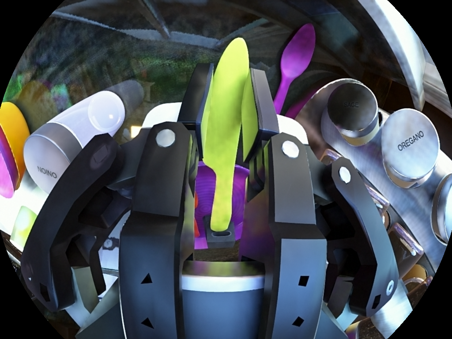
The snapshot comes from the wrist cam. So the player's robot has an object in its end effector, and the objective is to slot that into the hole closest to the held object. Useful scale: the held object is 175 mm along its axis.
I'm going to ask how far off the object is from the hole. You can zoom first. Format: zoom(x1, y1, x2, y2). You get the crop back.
zoom(180, 190, 280, 290)
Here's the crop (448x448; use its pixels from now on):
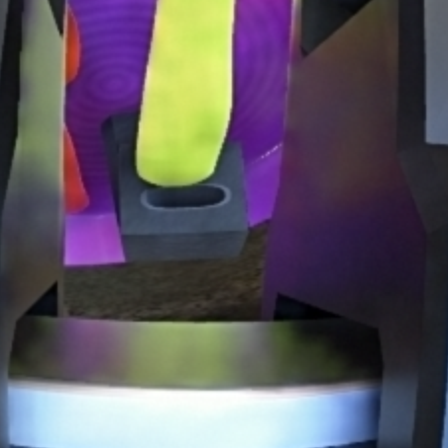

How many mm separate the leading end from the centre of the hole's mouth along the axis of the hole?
10 mm

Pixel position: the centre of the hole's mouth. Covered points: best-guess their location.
[185, 196]

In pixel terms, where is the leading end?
[175, 182]

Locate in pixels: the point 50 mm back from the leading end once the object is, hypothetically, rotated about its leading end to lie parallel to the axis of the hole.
[181, 99]

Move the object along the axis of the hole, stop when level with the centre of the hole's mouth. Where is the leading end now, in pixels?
[174, 194]

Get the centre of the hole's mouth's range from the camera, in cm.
19.7 cm

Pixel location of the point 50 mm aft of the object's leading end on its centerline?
[186, 77]

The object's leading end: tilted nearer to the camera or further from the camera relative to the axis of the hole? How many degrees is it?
Nearer, 5.7 deg
